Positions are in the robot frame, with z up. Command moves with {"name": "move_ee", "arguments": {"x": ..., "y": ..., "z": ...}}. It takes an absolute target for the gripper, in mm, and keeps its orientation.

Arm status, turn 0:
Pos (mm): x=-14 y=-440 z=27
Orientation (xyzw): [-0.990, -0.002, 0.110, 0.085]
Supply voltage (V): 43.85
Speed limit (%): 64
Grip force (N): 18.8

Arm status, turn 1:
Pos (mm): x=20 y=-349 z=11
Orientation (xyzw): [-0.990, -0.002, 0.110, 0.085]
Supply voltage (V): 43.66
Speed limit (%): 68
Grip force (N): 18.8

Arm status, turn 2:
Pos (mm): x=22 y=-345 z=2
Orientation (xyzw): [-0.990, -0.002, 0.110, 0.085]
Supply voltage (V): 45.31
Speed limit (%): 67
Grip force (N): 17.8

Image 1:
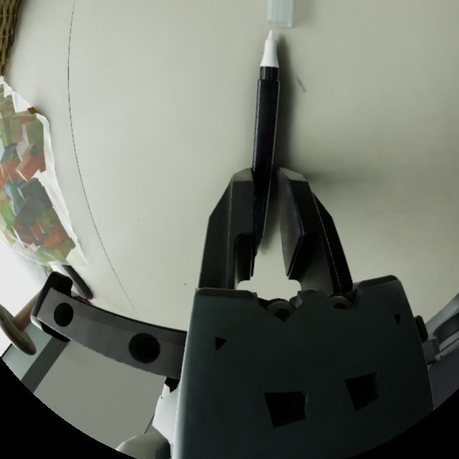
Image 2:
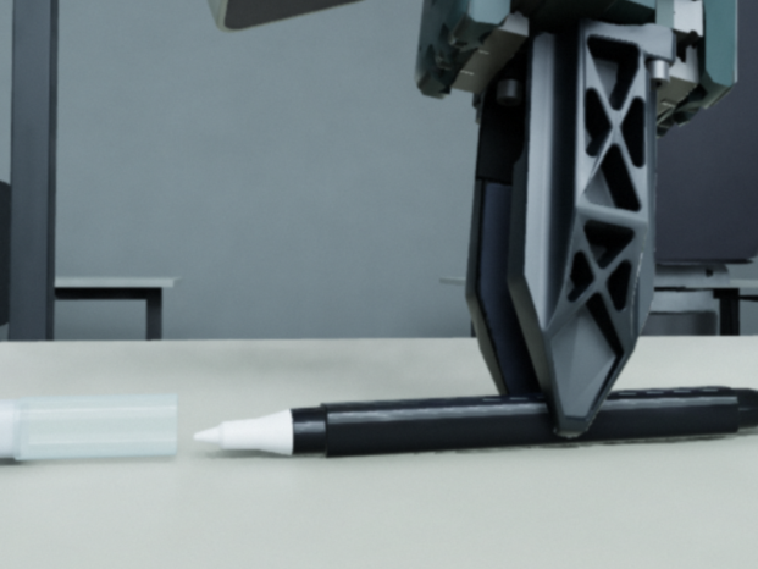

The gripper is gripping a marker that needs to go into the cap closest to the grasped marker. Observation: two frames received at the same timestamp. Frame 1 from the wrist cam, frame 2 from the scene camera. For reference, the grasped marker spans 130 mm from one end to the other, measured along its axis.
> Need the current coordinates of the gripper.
x=22 y=-345 z=2
